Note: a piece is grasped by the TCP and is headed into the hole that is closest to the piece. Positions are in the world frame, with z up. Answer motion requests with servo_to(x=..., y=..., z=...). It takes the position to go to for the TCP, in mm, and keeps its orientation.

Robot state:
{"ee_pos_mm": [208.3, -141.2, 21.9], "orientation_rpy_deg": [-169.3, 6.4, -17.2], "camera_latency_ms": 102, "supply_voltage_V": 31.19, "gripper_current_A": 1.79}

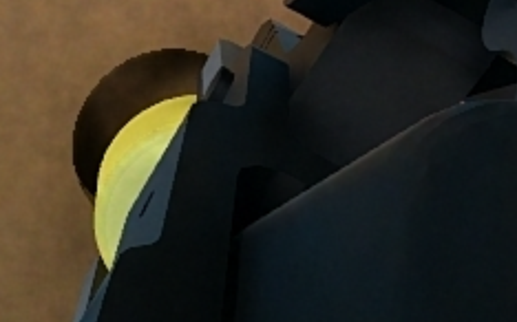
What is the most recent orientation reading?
[-169.3, 6.4, -17.2]
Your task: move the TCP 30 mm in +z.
servo_to(x=208.3, y=-141.2, z=51.9)
